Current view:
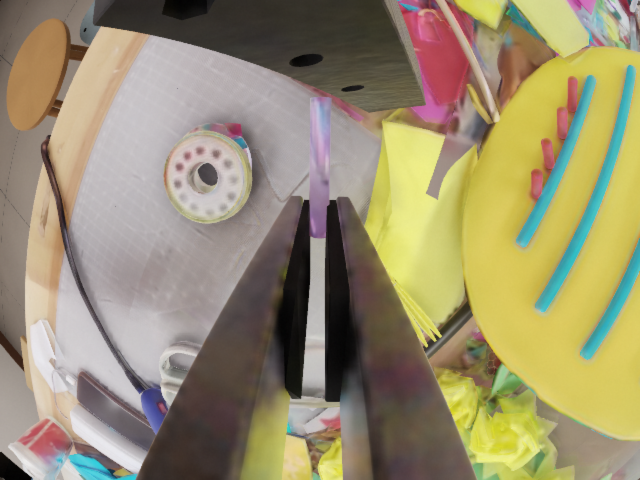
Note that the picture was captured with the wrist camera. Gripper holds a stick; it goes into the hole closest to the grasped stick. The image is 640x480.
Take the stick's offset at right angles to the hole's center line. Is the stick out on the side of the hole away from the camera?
Yes
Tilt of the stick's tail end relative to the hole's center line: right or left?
Left
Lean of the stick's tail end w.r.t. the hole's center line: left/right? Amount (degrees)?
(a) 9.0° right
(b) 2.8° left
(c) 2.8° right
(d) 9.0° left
d
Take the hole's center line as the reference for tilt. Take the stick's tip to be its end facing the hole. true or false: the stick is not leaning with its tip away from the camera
true
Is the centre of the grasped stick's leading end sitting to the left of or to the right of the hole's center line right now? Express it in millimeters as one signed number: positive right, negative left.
2.4
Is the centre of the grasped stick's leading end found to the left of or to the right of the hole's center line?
Right
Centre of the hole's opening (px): (306, 60)
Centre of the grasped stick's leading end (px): (320, 97)
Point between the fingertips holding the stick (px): (319, 240)
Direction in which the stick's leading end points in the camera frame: [0.01, -0.94, -0.34]
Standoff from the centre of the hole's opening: 10.3 mm
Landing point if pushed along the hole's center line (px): (315, 64)
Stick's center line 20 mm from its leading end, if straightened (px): (331, 167)
